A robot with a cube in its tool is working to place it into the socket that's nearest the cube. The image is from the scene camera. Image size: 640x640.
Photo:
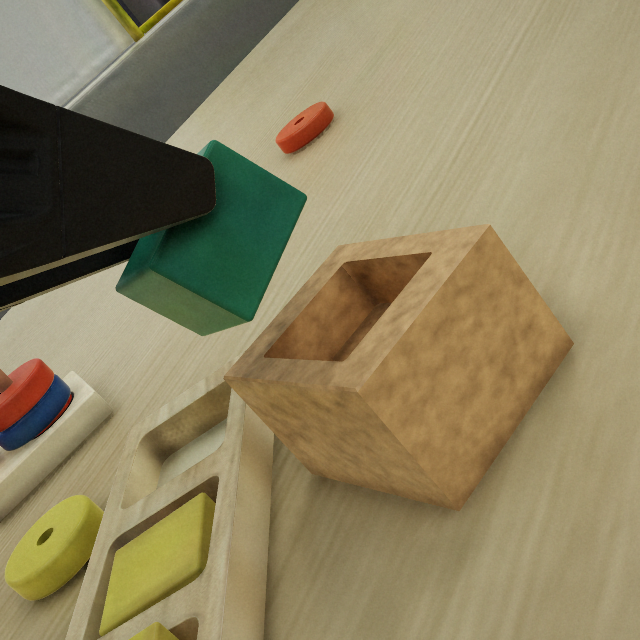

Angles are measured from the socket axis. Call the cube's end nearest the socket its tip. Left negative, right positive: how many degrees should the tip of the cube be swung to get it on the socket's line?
-19.7°
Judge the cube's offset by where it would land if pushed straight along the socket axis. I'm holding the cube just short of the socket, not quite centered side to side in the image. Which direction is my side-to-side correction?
Rightward.
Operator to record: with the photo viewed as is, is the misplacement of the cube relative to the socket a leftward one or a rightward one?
Leftward
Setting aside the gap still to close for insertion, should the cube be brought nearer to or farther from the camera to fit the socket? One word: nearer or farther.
nearer
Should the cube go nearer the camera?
Yes
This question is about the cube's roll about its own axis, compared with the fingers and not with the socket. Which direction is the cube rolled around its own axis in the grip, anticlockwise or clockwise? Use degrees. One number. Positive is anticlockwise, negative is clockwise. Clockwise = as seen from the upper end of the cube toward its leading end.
0.4
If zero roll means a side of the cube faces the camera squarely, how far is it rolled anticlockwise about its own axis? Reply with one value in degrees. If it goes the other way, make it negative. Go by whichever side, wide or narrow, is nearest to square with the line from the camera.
18.4
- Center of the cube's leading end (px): (254, 270)
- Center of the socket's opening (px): (344, 306)
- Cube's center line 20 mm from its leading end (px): (178, 227)
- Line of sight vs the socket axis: 67.9°
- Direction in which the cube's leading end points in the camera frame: [0.83, 0.46, 0.33]
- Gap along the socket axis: 18.8 mm
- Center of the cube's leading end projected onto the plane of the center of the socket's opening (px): (303, 327)
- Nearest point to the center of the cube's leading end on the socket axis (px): (295, 246)
